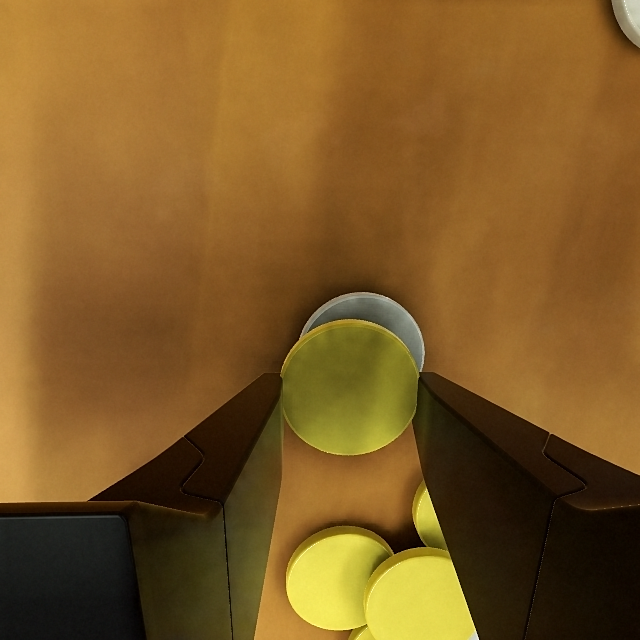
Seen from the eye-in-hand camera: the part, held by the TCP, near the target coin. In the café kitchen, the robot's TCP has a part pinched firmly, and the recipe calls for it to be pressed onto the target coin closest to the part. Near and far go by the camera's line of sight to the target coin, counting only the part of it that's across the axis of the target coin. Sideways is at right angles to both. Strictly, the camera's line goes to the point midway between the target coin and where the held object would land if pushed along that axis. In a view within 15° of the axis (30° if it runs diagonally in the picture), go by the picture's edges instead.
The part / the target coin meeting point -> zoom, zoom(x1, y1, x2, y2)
zoom(170, 200, 480, 510)
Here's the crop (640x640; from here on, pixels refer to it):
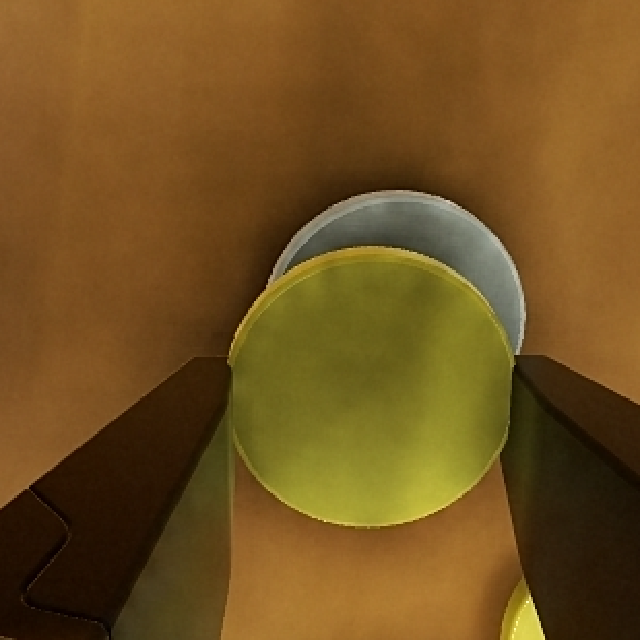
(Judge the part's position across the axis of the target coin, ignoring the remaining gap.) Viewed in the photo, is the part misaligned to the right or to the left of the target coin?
Left
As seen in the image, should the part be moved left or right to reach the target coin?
Right
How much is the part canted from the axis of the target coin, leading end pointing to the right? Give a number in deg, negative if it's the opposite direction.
4
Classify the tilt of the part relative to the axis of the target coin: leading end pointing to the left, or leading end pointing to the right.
right
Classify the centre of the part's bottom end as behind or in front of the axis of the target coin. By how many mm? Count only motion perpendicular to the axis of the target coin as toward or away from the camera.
1 mm behind
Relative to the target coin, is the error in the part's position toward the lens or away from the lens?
Away from the lens
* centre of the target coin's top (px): (396, 326)
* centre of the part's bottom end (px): (368, 382)
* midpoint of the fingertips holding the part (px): (358, 405)
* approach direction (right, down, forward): [-0.09, -0.24, 0.97]
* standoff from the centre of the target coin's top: 9 mm
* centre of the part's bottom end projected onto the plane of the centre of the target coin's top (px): (357, 353)
